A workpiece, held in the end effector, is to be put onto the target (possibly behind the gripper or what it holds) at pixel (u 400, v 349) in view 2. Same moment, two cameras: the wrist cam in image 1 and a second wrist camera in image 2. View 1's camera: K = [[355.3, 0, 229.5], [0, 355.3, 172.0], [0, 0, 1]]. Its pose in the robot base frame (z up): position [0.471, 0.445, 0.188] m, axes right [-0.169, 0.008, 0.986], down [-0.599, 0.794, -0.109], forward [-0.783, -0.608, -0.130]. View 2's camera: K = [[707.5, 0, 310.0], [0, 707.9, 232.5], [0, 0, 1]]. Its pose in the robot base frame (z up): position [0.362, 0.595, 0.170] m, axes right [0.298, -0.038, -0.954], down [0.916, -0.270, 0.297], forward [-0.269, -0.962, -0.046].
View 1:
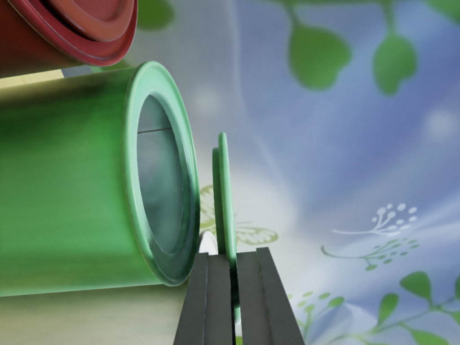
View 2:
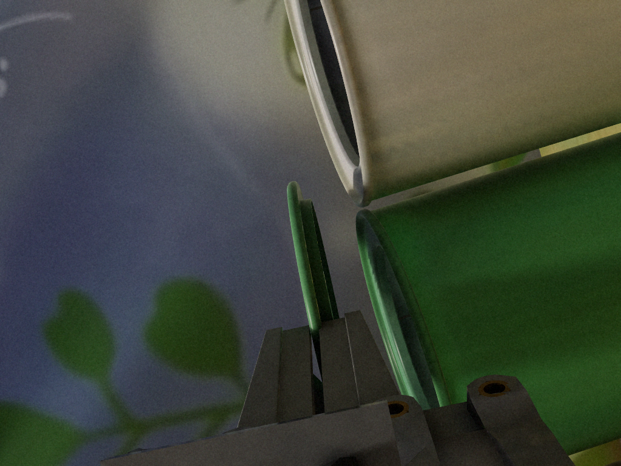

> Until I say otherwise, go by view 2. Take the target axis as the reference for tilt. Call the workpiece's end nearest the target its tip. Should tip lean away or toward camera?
away
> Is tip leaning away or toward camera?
toward
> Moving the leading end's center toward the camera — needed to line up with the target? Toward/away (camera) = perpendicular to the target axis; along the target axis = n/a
no
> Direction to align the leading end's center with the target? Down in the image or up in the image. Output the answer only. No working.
down
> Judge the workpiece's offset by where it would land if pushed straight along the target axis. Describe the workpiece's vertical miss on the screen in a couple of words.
Too far up
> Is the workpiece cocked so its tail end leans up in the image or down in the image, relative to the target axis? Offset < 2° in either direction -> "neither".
up
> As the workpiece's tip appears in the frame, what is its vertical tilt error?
Tip tilted down
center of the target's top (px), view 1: [175, 172]
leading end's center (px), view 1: [220, 225]
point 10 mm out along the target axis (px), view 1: [195, 170]
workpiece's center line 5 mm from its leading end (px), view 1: [230, 224]
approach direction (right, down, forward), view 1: [-0.99, 0.11, 0.13]
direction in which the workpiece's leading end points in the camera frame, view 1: [-1.00, 0.09, 0.01]
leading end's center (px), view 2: [334, 307]
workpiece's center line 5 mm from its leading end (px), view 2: [319, 310]
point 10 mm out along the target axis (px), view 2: [374, 358]
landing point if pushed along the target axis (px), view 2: [388, 290]
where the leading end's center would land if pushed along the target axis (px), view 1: [182, 229]
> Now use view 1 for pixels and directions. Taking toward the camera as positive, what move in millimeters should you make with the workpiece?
3.3 mm
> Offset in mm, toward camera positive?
-3.3 mm
